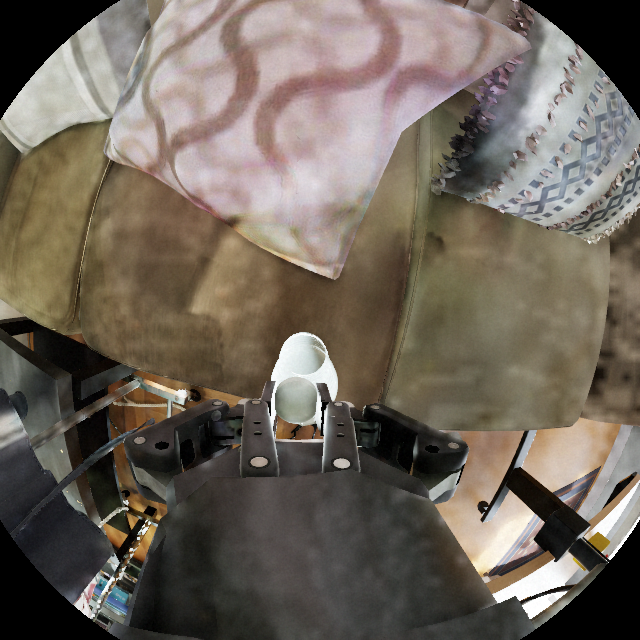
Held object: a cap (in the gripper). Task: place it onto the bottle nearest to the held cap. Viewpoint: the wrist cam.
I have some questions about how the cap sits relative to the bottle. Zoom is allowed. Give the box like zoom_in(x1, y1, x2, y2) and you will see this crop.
zoom_in(210, 330, 350, 470)
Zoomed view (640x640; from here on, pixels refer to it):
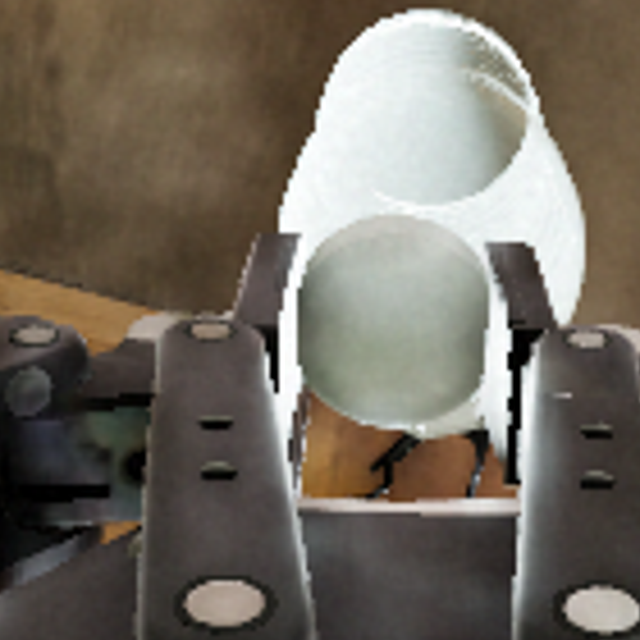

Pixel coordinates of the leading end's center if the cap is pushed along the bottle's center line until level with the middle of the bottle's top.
(395, 290)

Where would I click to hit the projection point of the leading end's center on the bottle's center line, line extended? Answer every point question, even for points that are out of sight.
(436, 392)

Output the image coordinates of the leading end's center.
(395, 307)

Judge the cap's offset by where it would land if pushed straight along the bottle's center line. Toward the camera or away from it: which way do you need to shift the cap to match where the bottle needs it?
Away

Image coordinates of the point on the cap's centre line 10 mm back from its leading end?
(395, 332)

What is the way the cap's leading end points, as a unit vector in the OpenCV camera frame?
[-0.09, -0.07, 0.99]

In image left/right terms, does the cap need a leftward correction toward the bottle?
No

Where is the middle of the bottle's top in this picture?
(435, 373)

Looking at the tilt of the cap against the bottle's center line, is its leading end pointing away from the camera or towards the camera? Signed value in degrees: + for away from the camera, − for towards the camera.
+2

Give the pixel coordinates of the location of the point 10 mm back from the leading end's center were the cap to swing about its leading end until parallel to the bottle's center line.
(394, 334)
